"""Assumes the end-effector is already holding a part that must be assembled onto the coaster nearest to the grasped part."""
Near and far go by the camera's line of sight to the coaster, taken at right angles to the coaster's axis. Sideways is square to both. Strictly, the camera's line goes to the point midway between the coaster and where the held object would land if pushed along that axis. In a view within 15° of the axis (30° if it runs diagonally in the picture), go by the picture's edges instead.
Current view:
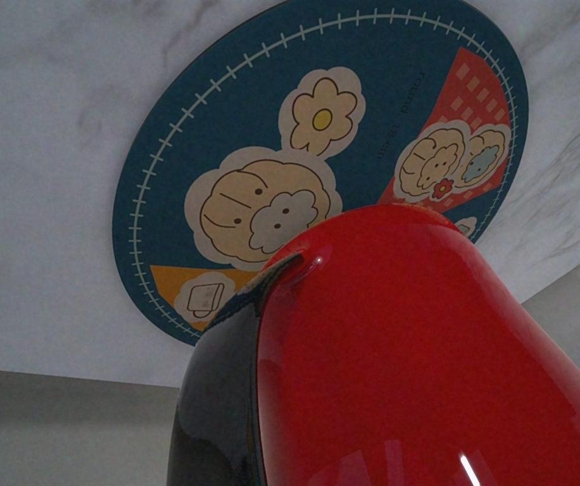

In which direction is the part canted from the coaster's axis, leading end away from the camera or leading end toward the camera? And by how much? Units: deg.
Toward, 1 degree
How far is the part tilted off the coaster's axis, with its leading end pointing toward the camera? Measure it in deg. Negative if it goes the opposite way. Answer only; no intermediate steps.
1
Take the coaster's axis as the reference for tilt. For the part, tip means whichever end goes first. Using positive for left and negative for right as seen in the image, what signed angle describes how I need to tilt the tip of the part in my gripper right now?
5°
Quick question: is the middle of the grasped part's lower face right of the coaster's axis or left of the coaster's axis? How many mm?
Left, 8 mm
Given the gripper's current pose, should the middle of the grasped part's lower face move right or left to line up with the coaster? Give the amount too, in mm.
Right, 8 mm
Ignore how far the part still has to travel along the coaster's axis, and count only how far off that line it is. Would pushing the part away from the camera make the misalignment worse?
No
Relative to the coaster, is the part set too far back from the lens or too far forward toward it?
Too far forward toward the lens, 9 mm.
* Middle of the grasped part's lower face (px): [352, 280]
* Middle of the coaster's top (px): [350, 238]
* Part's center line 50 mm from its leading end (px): [413, 415]
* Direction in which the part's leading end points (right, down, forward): [-0.30, -0.72, 0.63]
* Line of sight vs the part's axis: 59 degrees
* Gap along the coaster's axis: 26 mm
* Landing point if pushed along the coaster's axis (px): [327, 237]
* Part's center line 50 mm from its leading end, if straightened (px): [427, 408]
